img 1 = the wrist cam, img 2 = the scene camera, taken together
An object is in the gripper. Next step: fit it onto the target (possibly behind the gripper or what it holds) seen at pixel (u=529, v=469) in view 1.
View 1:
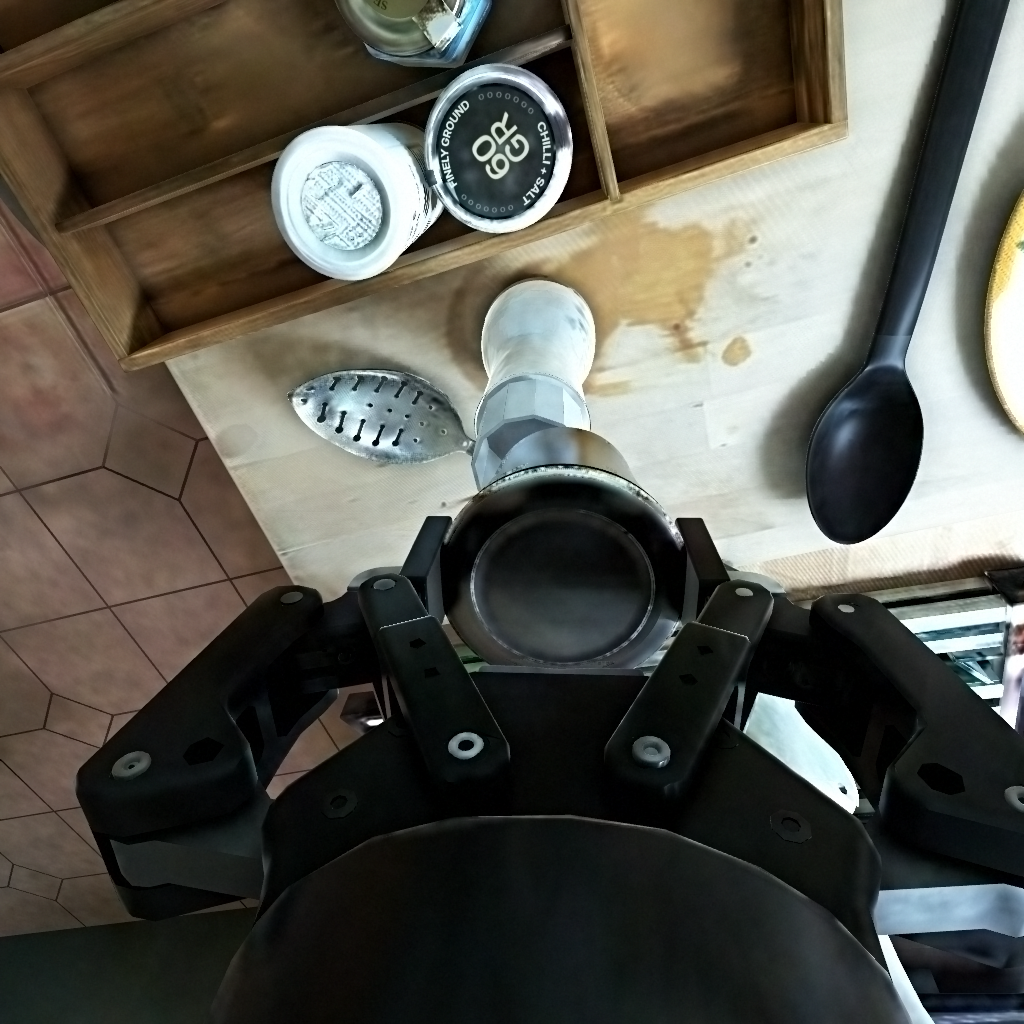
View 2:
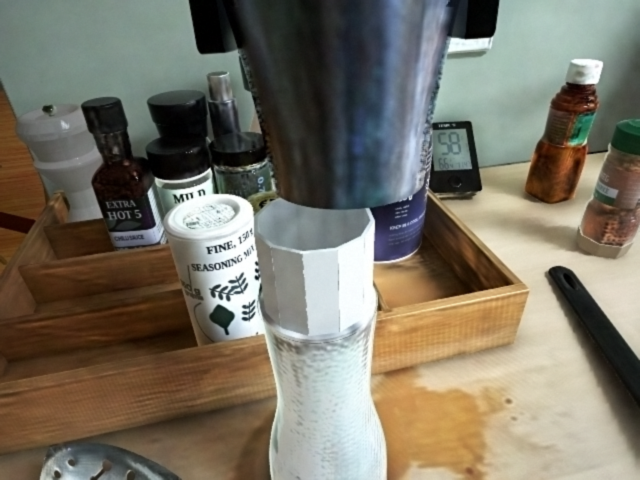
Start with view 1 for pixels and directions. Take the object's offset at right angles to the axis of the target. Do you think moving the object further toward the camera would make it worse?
No
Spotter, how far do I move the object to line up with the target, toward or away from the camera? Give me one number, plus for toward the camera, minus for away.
+1.6 mm
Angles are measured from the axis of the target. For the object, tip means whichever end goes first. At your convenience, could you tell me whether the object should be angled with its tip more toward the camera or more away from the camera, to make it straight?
Toward
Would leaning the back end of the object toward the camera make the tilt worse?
Yes
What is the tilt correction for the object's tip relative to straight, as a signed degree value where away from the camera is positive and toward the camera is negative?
-6°
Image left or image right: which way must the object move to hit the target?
Image left
